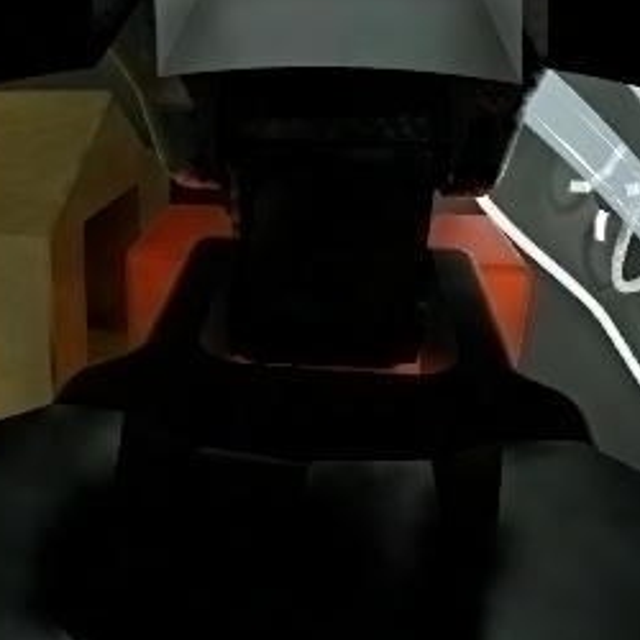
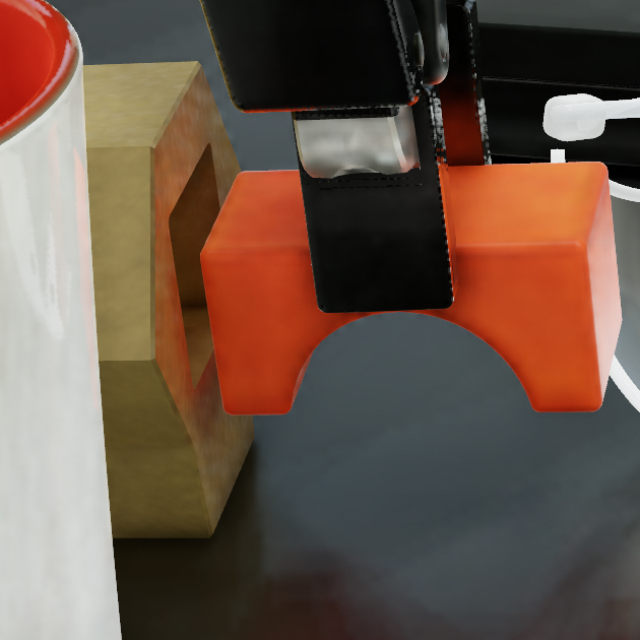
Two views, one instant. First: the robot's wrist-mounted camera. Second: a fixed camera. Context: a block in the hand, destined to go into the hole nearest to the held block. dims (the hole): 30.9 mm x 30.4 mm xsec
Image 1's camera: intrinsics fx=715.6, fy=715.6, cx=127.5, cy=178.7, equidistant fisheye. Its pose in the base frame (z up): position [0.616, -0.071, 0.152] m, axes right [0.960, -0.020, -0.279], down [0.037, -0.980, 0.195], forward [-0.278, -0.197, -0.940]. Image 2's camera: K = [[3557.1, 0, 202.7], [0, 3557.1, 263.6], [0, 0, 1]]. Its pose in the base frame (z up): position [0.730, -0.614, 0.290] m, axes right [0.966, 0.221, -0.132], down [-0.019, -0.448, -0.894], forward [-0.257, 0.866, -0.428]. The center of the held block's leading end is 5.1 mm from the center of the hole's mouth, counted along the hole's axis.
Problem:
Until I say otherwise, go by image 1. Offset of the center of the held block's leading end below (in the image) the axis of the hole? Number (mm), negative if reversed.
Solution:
3
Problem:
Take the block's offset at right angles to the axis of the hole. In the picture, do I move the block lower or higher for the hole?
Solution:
Move it higher in the picture.
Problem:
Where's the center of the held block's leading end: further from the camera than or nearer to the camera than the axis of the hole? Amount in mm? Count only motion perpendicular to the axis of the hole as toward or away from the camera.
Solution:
further, 4 mm
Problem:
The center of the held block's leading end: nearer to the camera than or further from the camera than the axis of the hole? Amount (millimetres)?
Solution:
further, 4 mm
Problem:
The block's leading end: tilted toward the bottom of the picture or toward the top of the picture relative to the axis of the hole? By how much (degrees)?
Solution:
0°
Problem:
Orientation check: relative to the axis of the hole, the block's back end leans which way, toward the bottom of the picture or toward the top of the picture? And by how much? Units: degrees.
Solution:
0°
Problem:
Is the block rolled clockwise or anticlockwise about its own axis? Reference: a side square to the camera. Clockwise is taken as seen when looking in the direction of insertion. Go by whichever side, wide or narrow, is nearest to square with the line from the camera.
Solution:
anticlockwise
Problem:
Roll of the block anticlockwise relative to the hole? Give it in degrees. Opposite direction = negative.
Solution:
1
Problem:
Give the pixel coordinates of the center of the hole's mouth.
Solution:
(116, 285)
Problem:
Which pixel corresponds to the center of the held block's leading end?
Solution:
(149, 304)
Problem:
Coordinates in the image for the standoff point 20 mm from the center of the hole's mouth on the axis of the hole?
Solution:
(232, 294)
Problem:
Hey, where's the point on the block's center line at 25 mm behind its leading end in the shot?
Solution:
(292, 314)
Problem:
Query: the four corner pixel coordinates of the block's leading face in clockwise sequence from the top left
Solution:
(168, 201), (169, 343), (128, 419), (122, 251)
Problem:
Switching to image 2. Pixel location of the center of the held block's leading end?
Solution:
(229, 292)
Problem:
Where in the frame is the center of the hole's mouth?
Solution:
(202, 264)
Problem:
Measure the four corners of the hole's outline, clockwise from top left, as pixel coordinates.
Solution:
(210, 139), (234, 306), (193, 392), (167, 219)
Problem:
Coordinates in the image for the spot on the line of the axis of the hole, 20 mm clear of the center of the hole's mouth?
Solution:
(321, 261)
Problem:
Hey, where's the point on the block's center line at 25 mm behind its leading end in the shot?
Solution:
(380, 289)
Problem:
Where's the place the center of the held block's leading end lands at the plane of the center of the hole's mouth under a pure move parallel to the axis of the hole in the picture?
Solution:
(198, 292)
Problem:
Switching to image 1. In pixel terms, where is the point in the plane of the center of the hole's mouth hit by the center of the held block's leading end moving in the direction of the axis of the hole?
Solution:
(122, 301)
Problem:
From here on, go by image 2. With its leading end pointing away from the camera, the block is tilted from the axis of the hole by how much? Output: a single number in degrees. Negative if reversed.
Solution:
0
